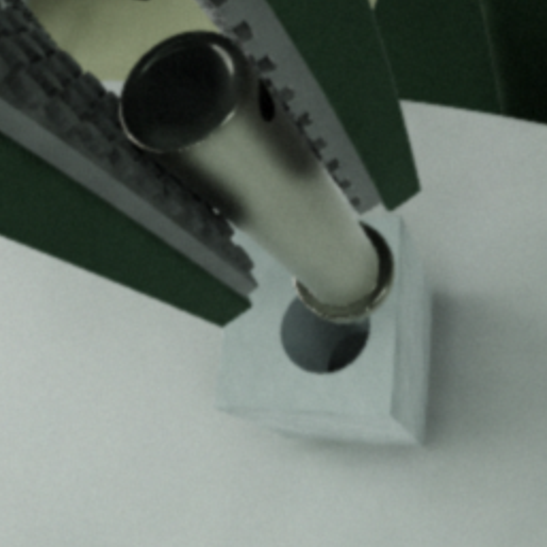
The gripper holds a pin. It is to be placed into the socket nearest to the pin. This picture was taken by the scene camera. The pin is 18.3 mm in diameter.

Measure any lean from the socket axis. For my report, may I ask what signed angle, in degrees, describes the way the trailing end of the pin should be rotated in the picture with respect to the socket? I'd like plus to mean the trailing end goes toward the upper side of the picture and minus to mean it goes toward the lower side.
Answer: +6°
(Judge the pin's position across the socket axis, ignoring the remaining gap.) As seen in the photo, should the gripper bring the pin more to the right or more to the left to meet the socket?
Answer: It should bring it more to the left.
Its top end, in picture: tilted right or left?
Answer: right
